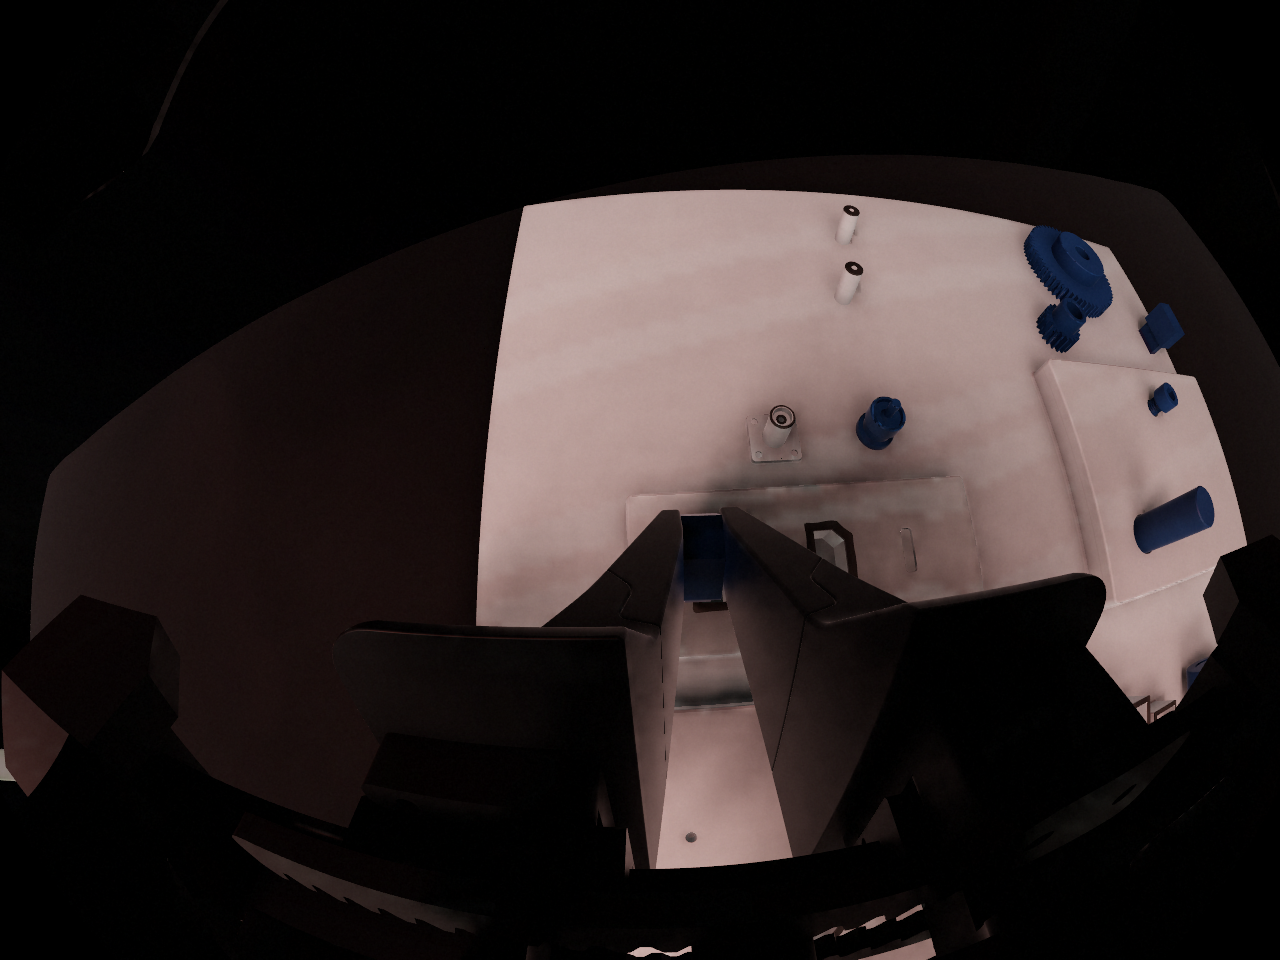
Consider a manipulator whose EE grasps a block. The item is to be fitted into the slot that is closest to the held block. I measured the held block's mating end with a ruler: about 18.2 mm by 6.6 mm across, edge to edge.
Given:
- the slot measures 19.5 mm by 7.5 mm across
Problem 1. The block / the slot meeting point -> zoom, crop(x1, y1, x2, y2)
crop(620, 530, 760, 670)
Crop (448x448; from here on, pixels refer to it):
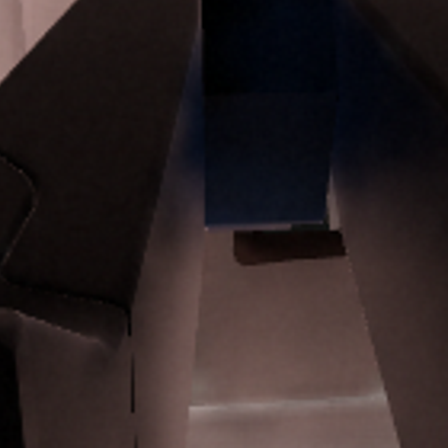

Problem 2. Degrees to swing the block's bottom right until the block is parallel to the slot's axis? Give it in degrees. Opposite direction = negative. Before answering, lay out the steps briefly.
Bottom at x=244, y=120
20 mm back along its center line: x=260, y=48
If it were straight, that would be at x=256, y=68
The difference has a component of 4.3 px right
At about 14.53 px/mm, that's 4.3 / 14.53 = 0.3 mm
Its rear end leans asin(0.3 / 20) = 1° that way, so its bottom points left
Answer: 1

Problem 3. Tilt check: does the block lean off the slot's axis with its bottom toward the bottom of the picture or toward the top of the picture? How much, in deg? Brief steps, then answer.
Bottom at x=244, y=120
20 mm back along its center line: x=260, y=48
If it were straight, that would be at x=256, y=68
The difference has a component of 20.1 px toward the top of the picture
At about 14.2 px/mm, that's 20.1 / 14.2 = 1.4 mm
Its rear end leans asin(1.4 / 20) = 4° that way, so its bottom points toward the bottom of the picture
Answer: 4° down

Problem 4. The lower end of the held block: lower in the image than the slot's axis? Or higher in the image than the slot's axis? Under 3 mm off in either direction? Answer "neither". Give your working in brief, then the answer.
Bottom at x=244, y=120, slot at x=294, y=127
Gap along the axis ≈ 16.9 mm
Pushed straight in, it lands at x=236, y=153
Its miss has a component of 24.1 px toward the bottom of the picture
Scale that way ≈ 10.73 px/mm
Offset = 24.1 / 10.73 = 2.2 mm
Answer: neither

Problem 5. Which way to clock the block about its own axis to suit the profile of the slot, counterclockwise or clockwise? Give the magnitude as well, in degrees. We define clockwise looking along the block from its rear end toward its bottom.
1° counterclockwise

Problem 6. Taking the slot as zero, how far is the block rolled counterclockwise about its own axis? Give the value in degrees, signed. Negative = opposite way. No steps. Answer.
-1

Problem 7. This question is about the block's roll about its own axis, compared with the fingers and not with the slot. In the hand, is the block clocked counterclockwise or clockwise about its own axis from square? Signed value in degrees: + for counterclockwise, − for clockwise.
-1
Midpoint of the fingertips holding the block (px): x=239, y=2
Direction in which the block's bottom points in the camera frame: [0.05, 0.42, 0.91]
